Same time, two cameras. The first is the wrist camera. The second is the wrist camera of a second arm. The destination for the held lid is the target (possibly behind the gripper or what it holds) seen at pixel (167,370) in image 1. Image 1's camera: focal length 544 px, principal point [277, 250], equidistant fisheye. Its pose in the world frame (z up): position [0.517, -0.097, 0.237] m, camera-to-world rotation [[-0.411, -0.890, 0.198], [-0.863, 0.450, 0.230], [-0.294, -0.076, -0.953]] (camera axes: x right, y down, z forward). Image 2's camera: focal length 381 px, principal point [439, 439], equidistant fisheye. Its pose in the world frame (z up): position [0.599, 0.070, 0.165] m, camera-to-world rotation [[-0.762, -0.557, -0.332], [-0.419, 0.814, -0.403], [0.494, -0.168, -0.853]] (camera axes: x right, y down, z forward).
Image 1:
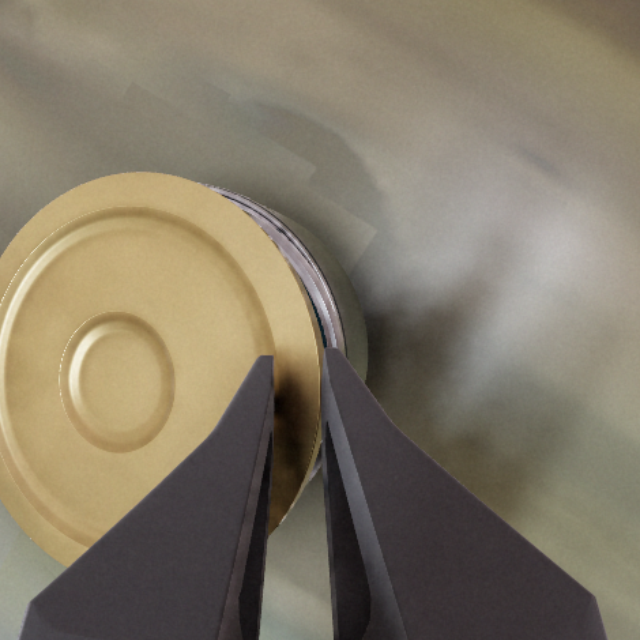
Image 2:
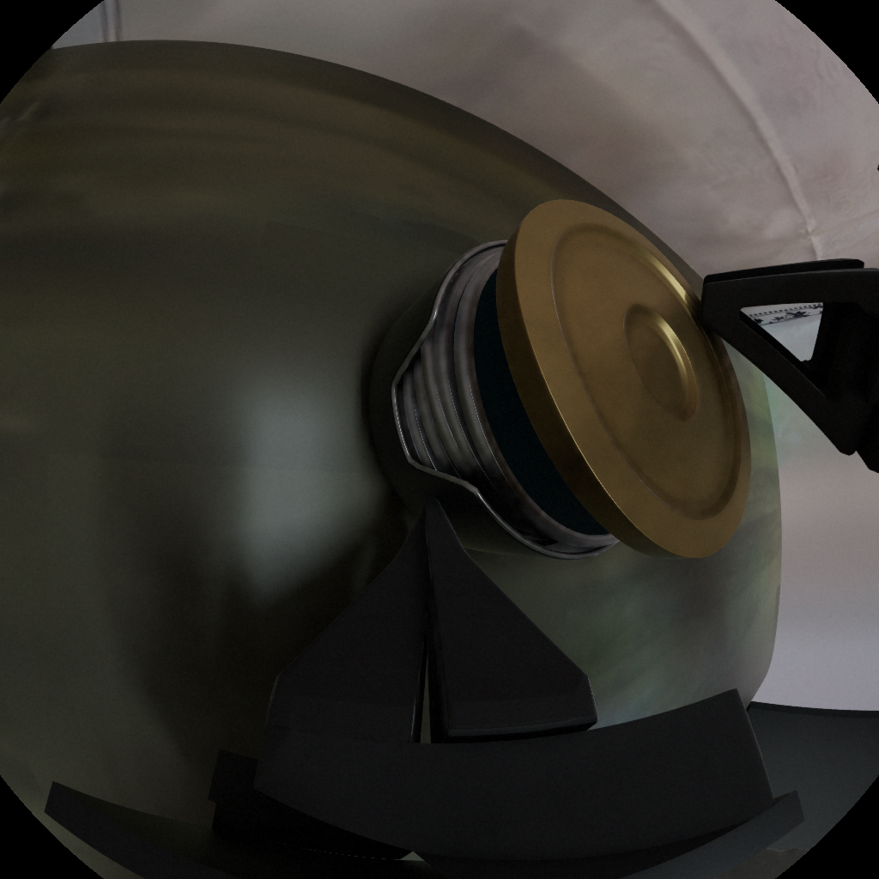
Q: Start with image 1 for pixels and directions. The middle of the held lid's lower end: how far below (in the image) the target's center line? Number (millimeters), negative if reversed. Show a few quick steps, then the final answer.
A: Leading end at [125, 381], target at [167, 370]
Gap along the axis ≈ 21.8 mm
Pushed straight on, it lands at [164, 372]
Its miss has a component of 0.5 px down in the image
Scale that way ≈ 3.3 px/mm
Offset = 0.5 / 3.3 = 0.2 mm
Answer: 0.2

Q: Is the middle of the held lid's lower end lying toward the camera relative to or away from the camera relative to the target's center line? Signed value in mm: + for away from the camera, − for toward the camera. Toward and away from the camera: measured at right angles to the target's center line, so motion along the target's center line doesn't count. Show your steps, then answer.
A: Image 1: leading end at [125, 381], target at [167, 370]
Image 2: leading end at [649, 367], target at [595, 383]
Let g be the gap along the axis, d the offset away from image 1's camera, and s the offset downward in image 1
s ≈ 0.2 mm
In image 1 it looks 11.9 mm out along the axis: 0.5 g + 0.87 d = 11.9
In image 2 it looks 17.5 mm out along the axis: 0.83 g - 0.48 d + 0.28 s = 17.5
Solving: g = 21.7 mm, d = 1.2 mm
Answer: 1.2

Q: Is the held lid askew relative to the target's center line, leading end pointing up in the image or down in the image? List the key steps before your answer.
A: Leading end at [125, 381]
10 mm back along its center line: [103, 381]
If it were straight, that would be at [104, 387]
The difference has a component of 5.2 px up in the image
At about 3.96 px/mm, that's 5.2 / 3.96 = 1.3 mm
Its rear end leans asin(1.3 / 10) = 7° that way, so its leading end points down in the image
Answer: Down
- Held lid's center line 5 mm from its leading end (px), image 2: [662, 360]
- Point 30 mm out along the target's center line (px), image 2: [672, 356]
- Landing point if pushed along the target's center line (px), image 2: [594, 386]

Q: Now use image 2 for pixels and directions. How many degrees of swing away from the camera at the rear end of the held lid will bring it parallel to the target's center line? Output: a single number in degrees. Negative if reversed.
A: 3

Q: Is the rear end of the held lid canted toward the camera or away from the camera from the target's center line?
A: Toward

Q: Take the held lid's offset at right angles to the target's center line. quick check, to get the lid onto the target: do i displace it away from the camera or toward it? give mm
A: away from the camera, 1.1 mm

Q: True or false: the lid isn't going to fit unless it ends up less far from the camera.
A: False
